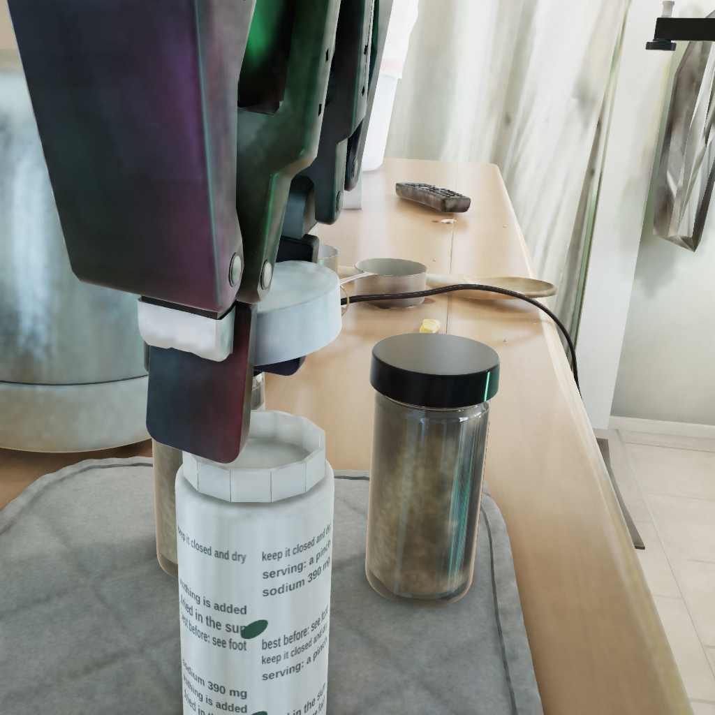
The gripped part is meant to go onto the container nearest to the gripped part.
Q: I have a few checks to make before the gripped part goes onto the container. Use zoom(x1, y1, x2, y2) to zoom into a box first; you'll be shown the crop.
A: zoom(60, 220, 390, 550)
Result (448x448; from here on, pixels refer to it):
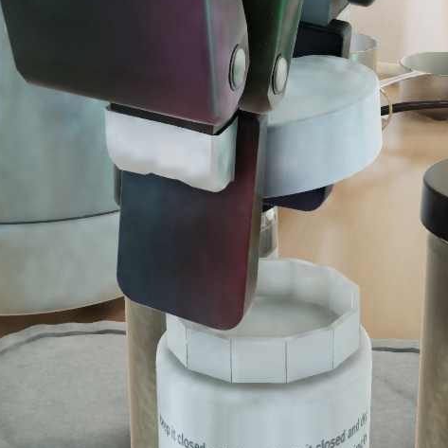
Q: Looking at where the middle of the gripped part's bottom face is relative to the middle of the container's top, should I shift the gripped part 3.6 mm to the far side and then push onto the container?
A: Not yet. Swing the gripped part's rear end 5 degrees right and 2 degrees to the far side, pivoting on its bottom. Then make that move, and guide it straight on.
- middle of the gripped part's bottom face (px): (262, 151)
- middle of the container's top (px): (265, 295)
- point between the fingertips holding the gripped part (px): (238, 248)
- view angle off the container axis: 64 degrees
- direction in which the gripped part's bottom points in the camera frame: [0.04, 0.92, 0.39]
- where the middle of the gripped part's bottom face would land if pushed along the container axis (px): (262, 304)
